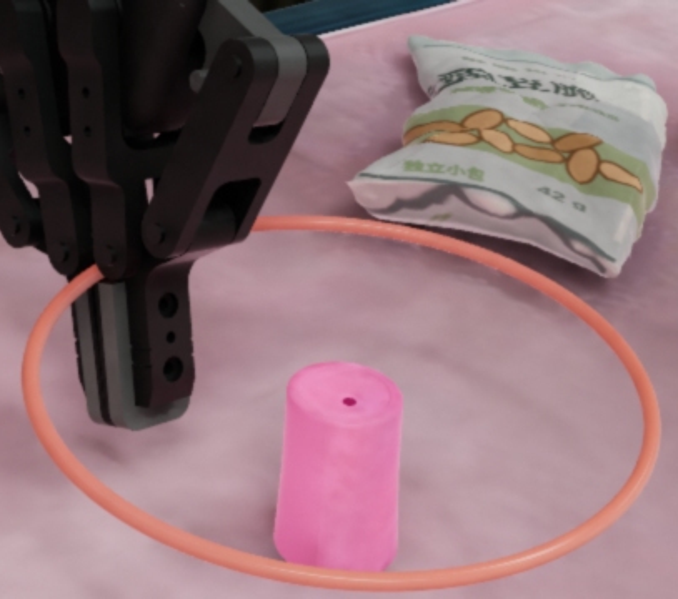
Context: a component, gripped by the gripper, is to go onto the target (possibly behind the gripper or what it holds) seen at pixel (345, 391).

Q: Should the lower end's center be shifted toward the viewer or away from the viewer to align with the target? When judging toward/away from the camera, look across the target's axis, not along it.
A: Away

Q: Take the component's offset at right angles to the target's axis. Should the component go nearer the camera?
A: No

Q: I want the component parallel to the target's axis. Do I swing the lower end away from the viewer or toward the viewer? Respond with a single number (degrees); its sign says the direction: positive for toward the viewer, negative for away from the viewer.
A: +2.5

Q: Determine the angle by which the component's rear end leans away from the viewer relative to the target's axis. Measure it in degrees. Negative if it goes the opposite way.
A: -2.5

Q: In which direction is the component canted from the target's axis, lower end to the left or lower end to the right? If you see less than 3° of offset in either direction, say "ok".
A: ok
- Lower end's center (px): (348, 381)
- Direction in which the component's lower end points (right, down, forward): [-0.15, 0.84, 0.51]
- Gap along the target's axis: 8 mm
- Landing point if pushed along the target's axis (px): (344, 410)
